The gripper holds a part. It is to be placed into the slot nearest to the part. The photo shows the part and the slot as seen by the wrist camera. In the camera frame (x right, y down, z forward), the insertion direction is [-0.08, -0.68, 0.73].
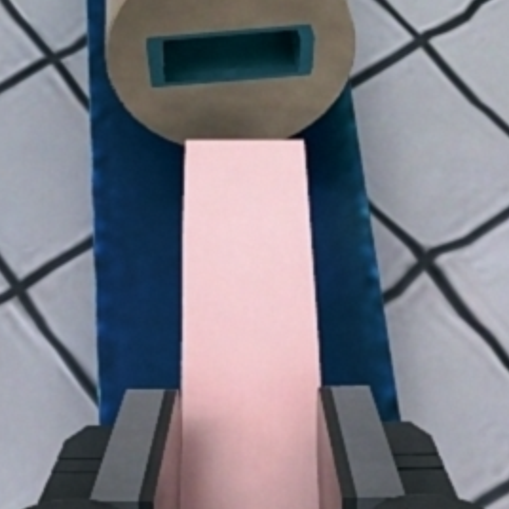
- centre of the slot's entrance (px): [231, 56]
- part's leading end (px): [245, 145]
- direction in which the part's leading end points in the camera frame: [-0.01, -0.86, 0.51]
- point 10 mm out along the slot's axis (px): [235, 91]
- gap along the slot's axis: 21.3 mm
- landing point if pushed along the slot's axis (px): [235, 66]
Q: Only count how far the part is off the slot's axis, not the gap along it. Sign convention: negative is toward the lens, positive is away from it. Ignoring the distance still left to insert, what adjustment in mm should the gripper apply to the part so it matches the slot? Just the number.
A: -2.3
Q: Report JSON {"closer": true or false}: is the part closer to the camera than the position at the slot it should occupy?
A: {"closer": false}
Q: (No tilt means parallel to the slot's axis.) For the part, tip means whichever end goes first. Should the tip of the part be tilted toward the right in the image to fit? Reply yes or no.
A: no
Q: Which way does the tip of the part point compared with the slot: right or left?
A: Right
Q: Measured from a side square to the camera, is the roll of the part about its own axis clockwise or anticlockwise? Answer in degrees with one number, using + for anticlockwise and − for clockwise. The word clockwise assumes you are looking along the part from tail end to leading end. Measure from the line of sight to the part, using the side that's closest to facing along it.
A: 1
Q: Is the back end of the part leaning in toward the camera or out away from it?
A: away
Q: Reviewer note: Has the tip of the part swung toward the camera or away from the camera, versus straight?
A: The tip has swung 16° toward the camera.
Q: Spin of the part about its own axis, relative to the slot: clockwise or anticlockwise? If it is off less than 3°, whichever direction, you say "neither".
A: neither
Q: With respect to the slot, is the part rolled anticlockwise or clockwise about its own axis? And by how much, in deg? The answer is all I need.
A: 1° clockwise
